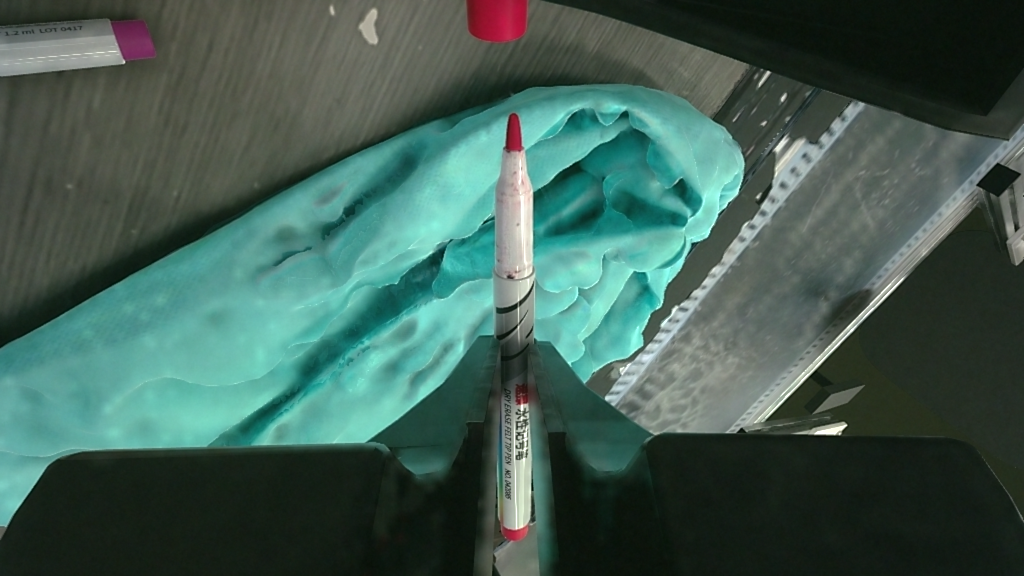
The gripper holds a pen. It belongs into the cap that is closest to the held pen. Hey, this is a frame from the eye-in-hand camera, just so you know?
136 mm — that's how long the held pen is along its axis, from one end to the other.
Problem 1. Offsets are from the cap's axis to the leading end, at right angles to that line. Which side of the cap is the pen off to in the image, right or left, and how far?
Right, 3.3 mm
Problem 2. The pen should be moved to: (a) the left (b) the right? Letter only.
a
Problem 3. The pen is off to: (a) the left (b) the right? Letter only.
b
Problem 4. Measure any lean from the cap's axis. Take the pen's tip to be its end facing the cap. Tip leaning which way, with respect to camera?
Away from the camera.
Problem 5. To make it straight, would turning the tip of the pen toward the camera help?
Yes
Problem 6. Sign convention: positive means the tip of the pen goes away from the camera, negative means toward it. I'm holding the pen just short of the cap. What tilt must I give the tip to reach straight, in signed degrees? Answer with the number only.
-15
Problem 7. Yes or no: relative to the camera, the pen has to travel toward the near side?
No
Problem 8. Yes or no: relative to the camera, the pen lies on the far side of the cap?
No
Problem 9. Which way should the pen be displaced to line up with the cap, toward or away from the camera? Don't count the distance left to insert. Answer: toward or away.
away
